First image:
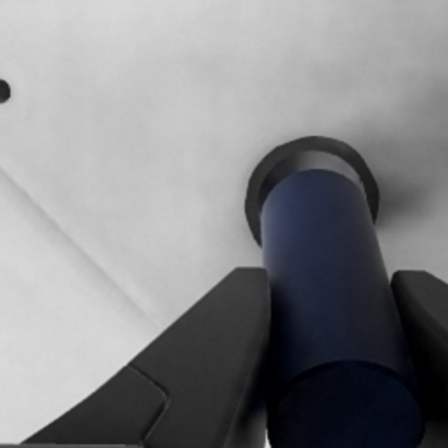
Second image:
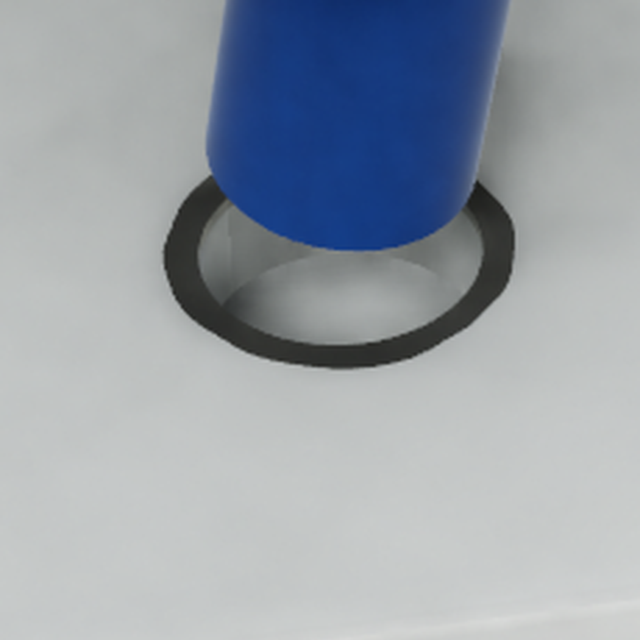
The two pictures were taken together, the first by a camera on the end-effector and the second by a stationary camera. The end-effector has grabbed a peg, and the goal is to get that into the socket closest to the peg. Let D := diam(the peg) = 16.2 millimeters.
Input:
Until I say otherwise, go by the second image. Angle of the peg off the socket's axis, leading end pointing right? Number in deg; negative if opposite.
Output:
-9
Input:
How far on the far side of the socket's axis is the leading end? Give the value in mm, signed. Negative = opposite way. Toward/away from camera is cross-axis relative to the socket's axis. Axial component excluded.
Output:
0.0
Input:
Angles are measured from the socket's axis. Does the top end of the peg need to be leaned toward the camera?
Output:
No
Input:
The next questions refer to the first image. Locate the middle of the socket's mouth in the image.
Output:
[311, 204]
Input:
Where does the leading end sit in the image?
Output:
[315, 217]
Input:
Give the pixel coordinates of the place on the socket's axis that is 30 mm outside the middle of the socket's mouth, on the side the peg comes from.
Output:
[326, 264]
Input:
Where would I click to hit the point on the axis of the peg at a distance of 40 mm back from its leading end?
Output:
[338, 376]
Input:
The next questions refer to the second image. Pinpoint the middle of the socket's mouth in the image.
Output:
[340, 249]
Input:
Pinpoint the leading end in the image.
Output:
[340, 158]
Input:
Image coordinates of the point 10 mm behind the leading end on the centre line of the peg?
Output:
[361, 36]
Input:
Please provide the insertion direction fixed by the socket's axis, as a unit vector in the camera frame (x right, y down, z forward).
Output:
[0.03, 0.79, 0.61]
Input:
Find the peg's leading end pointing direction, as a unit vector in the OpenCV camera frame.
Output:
[-0.12, 0.73, 0.67]
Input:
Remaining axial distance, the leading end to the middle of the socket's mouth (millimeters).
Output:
7.1 mm
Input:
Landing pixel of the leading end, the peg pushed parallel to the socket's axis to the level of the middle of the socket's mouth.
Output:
[344, 250]
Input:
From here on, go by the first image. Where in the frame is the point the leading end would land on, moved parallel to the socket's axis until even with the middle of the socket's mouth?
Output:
[312, 205]
